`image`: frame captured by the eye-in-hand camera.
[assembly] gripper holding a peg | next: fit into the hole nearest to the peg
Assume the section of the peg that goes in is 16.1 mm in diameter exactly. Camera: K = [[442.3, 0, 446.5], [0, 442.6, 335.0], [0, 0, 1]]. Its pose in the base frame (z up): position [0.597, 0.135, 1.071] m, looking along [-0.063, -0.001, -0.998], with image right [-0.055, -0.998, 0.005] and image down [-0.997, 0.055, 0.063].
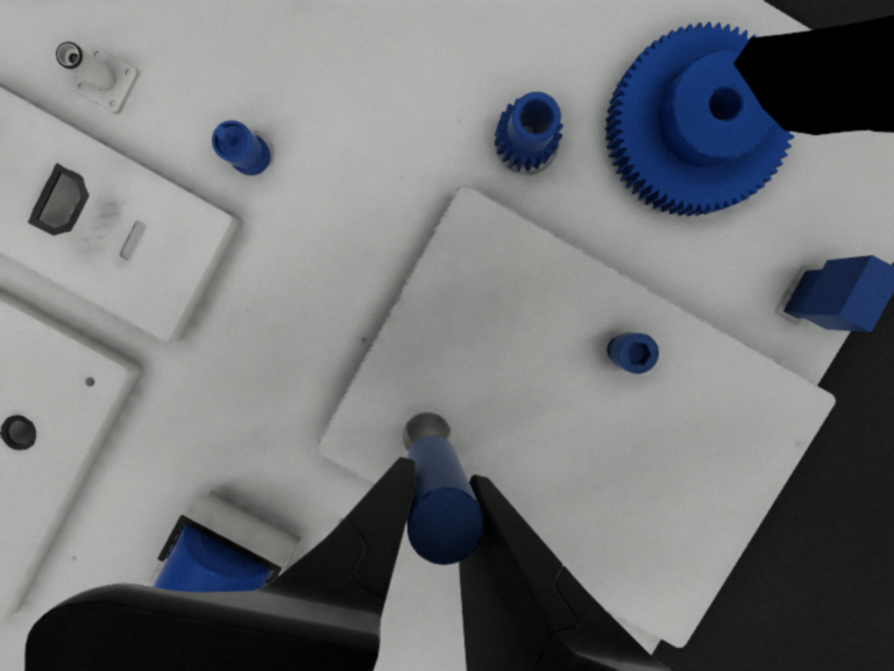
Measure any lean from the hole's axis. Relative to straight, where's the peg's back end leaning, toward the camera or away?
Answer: It's leaning toward the camera.
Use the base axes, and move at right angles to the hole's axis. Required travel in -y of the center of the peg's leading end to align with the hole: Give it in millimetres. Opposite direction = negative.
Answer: -1.9
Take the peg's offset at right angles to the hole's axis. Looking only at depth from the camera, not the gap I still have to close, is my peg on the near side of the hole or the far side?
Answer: It's on the far side.
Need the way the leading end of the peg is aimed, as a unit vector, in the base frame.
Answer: [-0.06, 0.09, -0.99]
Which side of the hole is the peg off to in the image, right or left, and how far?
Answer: Right, 2.5 mm
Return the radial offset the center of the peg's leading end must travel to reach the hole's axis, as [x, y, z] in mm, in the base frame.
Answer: [3.7, 1.9, 0.0]
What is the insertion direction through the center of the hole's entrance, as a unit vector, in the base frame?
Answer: [0.00, 0.00, -1.00]
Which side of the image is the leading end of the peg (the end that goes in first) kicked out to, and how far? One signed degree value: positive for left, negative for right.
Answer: 4.5°
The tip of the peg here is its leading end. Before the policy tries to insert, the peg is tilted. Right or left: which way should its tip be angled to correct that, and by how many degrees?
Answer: Right, 4.5 degrees
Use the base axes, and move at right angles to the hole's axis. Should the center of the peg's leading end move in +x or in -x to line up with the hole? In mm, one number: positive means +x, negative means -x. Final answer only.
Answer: 3.7
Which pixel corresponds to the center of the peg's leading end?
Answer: (431, 460)
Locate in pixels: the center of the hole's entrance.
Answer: (427, 436)
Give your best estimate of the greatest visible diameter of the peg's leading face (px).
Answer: 51 px
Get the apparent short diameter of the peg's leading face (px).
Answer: 49 px
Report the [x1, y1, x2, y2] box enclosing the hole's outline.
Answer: [402, 412, 451, 460]
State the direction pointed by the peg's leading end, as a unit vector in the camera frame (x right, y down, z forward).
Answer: [-0.09, 0.01, 1.00]
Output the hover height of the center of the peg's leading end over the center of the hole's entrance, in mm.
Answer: 13.7 mm
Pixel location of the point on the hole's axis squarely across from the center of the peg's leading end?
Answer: (425, 449)
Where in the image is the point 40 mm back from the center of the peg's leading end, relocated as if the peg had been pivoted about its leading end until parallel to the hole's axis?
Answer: (426, 520)
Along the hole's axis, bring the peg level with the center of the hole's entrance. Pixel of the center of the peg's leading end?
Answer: (432, 446)
